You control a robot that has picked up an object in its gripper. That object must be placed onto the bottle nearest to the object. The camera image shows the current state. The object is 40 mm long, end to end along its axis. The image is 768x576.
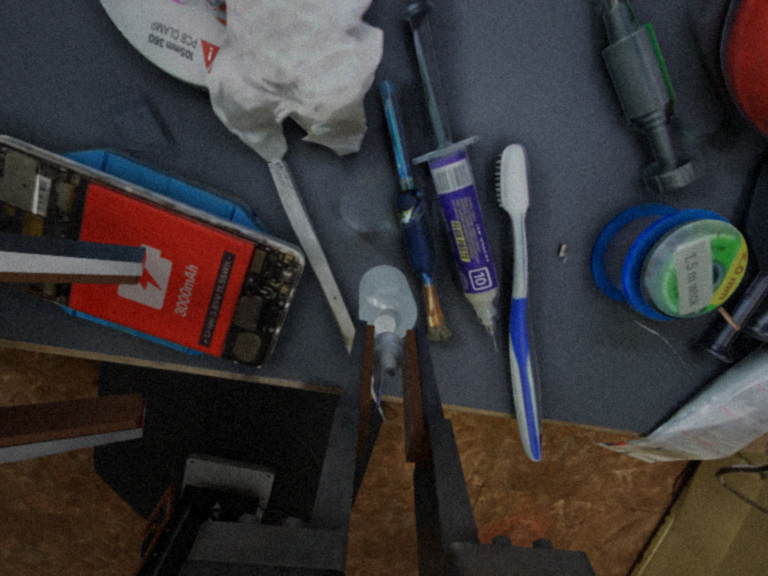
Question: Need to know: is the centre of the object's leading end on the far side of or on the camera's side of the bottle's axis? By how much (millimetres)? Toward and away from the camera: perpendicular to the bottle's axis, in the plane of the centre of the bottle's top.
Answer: Far side, 3.3 mm
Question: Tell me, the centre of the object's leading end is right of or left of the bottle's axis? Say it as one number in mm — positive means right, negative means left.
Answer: 0.0
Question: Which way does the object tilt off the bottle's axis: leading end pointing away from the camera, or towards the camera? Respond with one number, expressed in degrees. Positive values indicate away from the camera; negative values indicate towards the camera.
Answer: 1
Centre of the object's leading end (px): (387, 346)
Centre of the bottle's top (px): (384, 325)
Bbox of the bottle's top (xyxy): [373, 315, 395, 335]
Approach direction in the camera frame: [-0.05, -0.32, 0.95]
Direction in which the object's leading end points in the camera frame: [-0.03, -0.31, 0.95]
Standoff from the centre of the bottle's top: 13.1 mm
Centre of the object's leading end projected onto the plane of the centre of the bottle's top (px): (385, 332)
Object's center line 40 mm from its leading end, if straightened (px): (394, 409)
